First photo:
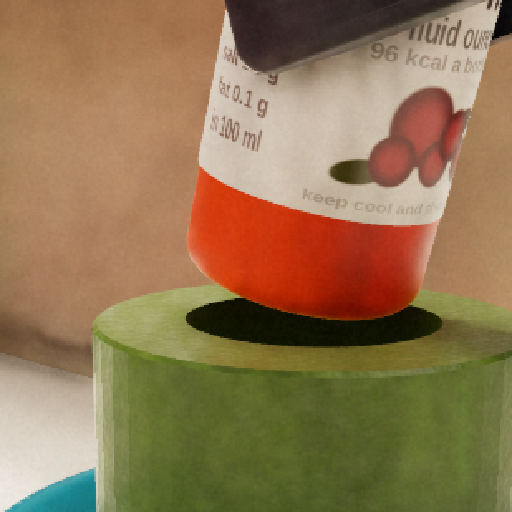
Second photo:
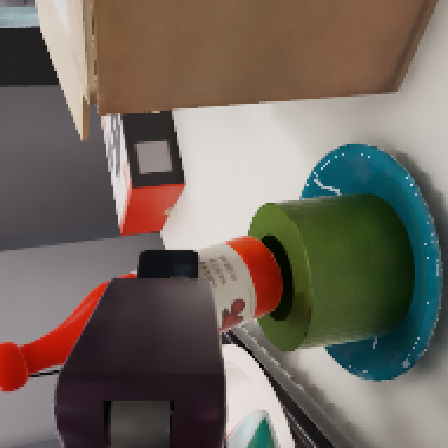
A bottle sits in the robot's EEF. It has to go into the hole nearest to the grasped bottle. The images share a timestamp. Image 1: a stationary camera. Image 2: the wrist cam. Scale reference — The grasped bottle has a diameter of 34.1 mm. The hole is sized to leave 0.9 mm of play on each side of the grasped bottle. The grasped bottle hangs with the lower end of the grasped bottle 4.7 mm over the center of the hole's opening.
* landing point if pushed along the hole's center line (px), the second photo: (270, 270)
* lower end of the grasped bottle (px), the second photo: (259, 272)
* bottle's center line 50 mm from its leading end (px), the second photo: (151, 313)
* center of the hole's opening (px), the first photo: (313, 317)
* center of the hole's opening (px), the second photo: (272, 278)
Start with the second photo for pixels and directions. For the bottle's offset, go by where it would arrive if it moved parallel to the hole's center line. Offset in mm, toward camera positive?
-1.7 mm
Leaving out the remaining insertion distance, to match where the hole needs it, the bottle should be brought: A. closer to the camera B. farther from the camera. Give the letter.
A
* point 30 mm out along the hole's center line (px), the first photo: (318, 98)
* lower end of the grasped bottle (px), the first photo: (298, 281)
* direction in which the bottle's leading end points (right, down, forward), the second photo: [0.89, -0.32, 0.33]
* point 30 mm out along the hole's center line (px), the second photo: (202, 288)
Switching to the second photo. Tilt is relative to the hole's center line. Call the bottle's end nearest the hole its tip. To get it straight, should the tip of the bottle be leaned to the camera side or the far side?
Lean it 10° to the camera side.
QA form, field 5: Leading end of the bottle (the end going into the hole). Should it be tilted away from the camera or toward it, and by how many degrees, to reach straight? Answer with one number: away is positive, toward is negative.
-10°
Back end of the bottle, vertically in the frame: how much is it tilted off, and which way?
11°, down
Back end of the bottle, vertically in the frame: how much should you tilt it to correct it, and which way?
11°, up
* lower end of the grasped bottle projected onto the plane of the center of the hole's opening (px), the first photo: (298, 313)
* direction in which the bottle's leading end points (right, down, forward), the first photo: [-0.21, 0.91, 0.36]
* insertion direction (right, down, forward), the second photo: [0.98, -0.14, 0.17]
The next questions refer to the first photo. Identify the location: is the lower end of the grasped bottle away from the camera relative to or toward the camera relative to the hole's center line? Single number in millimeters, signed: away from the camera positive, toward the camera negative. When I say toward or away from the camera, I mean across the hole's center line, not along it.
2.8
